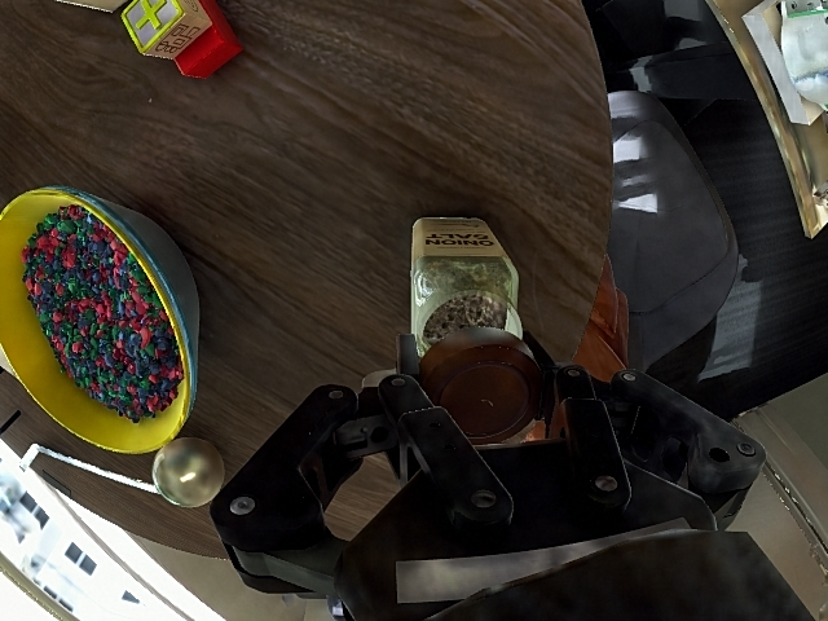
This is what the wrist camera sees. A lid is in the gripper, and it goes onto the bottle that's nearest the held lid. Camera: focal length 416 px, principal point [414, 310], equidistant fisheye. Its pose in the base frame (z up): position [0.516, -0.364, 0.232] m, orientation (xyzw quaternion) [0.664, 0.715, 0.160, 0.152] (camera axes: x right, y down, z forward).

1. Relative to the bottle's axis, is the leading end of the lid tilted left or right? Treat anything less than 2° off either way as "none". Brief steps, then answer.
Leading end at [476, 381]
10 mm back along its center line: [481, 398]
If it were straight, that would be at [479, 397]
The difference has a component of 1.6 px right
At about 2.93 px/mm, that's 1.6 / 2.93 = 0.5 mm
Its back end leans asin(0.5 / 10) = 3° that way, so its leading end points left
Final answer: left
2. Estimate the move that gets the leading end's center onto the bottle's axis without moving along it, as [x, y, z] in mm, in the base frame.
[-13.1, -3.3, 0.0]
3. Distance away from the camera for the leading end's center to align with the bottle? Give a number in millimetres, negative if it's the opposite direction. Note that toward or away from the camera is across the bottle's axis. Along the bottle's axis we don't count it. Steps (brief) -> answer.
Leading end at [476, 381], bottle at [470, 339]
Gap along the axis ≈ 7.3 mm
Pushed straight on, it lands at [474, 369]
Its miss has a component of 30.8 px away from the camera
Scale that way ≈ 2.29 px/mm
Offset = 30.8 / 2.29 = 13.4 mm
Final answer: -13.4
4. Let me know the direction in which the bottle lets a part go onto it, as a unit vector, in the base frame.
[0.00, 0.00, -1.00]
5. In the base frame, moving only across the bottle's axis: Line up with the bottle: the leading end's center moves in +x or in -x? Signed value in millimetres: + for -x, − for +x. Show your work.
Move right ≈ 1.0 mm, along [-0.32, 0.95, 0.00]
Move away from the camera ≈ -13.4 mm, along [0.95, 0.32, 0.00]
x: 1.0 × -0.32 + -13.4 × 0.95 = -13.0 mm
Final answer: 13.0
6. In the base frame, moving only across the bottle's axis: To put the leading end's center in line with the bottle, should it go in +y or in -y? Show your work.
Move right ≈ 1.0 mm, along [-0.32, 0.95, 0.00]
Move away from the camera ≈ -13.4 mm, along [0.95, 0.32, 0.00]
y: 1.0 × 0.95 + -13.4 × 0.32 = -3.3 mm
Final answer: -y
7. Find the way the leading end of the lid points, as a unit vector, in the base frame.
[-0.01, -0.06, -1.00]
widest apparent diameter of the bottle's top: 106 px
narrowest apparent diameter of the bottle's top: 92 px
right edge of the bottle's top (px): [522, 327]
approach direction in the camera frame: [0.01, -0.43, 0.90]
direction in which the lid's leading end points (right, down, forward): [-0.05, -0.44, 0.90]
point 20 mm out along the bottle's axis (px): [477, 370]
